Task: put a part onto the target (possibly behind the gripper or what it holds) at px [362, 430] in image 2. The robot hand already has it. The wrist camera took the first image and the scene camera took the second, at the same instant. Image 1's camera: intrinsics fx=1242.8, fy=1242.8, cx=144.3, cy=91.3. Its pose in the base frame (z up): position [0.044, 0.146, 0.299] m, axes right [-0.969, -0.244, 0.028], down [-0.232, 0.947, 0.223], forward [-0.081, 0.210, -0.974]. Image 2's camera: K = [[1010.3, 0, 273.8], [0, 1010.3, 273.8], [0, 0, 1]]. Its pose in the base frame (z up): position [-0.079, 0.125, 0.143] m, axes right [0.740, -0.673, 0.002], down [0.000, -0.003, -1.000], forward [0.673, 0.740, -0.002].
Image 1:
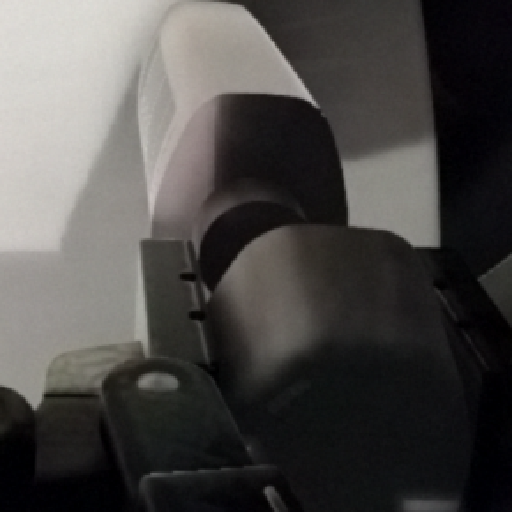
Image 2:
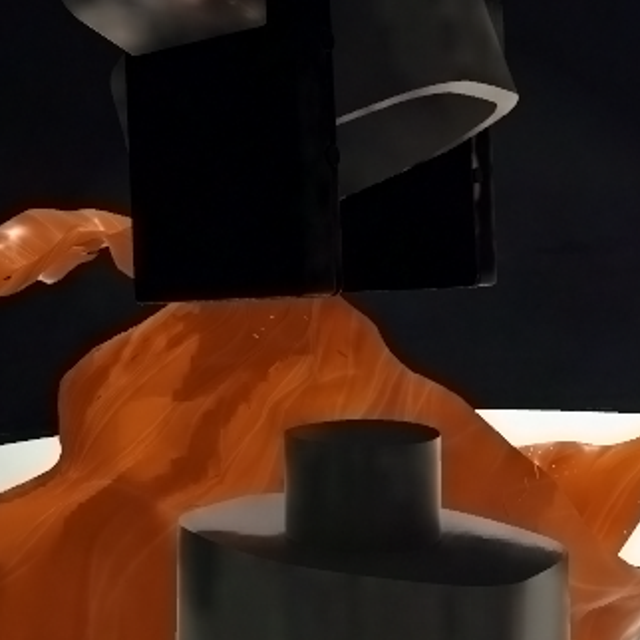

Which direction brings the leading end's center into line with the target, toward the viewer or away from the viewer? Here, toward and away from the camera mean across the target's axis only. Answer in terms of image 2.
Away
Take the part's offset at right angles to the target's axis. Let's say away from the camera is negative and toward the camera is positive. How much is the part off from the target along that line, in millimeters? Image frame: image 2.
+0.8 mm
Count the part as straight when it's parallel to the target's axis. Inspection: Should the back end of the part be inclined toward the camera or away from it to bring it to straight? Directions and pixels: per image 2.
The back end should be inclined 9.7° toward the camera.
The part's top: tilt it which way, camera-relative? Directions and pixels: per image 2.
Toward the camera.
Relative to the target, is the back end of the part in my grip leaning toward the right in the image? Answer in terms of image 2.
No
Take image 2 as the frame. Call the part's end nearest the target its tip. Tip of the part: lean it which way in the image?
Left
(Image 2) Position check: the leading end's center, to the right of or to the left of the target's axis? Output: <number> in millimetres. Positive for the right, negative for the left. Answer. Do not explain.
-4.3
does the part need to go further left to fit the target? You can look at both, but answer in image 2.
no
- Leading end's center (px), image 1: (307,364)
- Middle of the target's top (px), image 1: (258,258)
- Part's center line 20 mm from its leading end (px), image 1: (332,492)
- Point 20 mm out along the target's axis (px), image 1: (276,311)
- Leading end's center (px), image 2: (325,173)
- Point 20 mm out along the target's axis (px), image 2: (362,256)
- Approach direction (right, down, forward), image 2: [0.00, 1.00, 0.00]
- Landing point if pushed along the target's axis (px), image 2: (324,430)
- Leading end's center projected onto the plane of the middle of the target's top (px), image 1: (277,278)
